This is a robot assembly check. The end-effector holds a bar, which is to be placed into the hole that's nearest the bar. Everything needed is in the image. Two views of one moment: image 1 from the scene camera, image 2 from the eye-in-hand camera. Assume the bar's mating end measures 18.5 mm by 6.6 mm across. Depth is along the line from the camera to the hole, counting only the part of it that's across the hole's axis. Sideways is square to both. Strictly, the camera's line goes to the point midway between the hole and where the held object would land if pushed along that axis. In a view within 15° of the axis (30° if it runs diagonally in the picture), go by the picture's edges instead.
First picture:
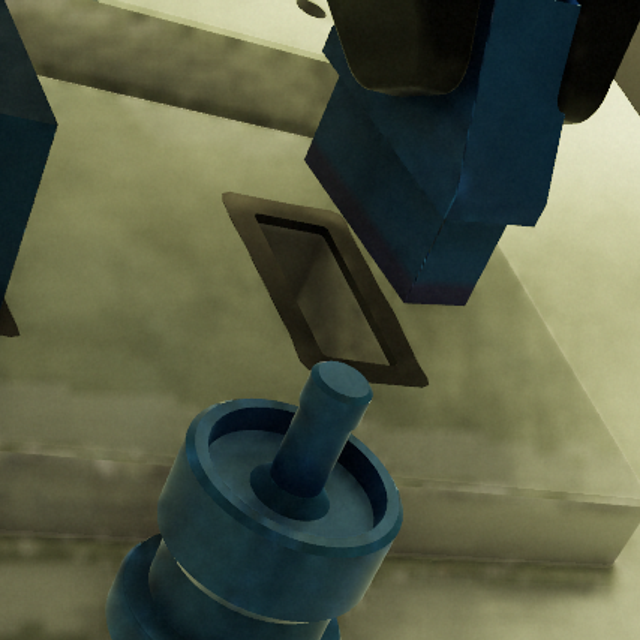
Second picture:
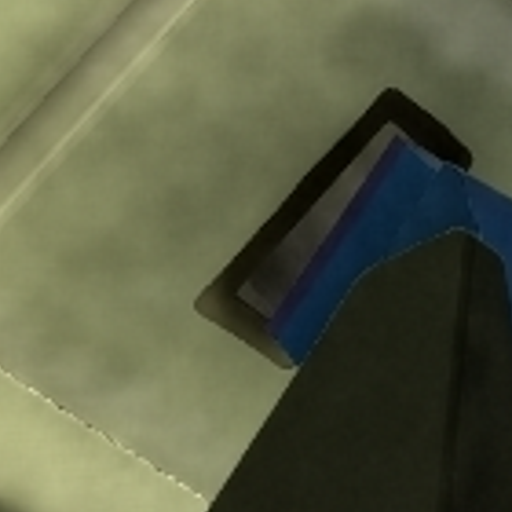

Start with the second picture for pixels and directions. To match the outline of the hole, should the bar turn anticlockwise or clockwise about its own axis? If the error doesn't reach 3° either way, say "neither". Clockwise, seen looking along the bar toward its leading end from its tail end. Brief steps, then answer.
Across its leading end, its midline runs from (295, 341) to (424, 150)
Matched to the hole, that would run from (283, 334) to (436, 158)
So it's rolled about 9° anticlockwise
=> clockwise

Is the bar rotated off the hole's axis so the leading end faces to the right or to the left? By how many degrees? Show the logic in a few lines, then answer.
Leading end at (360, 246)
10 mm back along its center line: (414, 303)
If it were straight, that would be at (412, 304)
The difference has a component of 2.0 px to the right
At about 13.28 px/mm, that's 2.0 / 13.28 = 0.2 mm
Its tail end leans asin(0.2 / 10) = 1° that way, so its leading end points to the left
=> left, 1°

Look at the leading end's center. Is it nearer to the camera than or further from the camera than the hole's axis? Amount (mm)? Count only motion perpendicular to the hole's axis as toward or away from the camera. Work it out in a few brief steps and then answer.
The second picture: leading end at (360, 246), hole at (339, 229)
The first picture: leading end at (384, 232), hole at (325, 288)
Let g be the gap along the axis, d the offset away from the second picture's camera, and s the offset to the right in the second picture
s ≈ 0.4 mm
In the second picture it looks 2.1 mm out along the axis: 0.59 g + 0.81 d = 2.1
In the first picture it looks 6.6 mm out along the axis: 0.86 g - 0.21 d - 0.46 s = 6.6
Solving: g = 7.2 mm, d = -2.7 mm
=> nearer, 2.7 mm
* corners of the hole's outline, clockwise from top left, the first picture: (251, 212), (327, 226), (400, 367), (322, 356)
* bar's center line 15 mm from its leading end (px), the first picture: (454, 82)
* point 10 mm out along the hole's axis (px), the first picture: (367, 194)
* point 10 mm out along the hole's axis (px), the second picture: (388, 284)
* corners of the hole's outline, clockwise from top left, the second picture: (388, 119), (443, 166), (291, 338), (232, 295)
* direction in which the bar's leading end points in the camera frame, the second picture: [-0.48, -0.32, 0.82]
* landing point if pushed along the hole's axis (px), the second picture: (326, 207)
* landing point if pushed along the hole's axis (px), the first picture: (353, 298)
